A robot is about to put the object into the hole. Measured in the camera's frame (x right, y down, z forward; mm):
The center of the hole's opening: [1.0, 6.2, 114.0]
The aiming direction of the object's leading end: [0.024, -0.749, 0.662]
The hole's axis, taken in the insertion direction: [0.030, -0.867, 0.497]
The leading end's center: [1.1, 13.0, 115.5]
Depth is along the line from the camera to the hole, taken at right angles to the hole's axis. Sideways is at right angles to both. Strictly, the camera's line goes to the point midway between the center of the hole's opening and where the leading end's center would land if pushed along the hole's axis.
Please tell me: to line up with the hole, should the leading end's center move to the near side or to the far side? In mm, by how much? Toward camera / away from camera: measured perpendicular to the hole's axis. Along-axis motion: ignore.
4.7 mm to the near side

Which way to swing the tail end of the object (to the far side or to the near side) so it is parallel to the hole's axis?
Far side

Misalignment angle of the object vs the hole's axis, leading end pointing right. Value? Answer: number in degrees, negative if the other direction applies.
0

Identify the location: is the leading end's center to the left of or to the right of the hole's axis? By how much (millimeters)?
0.2 mm right
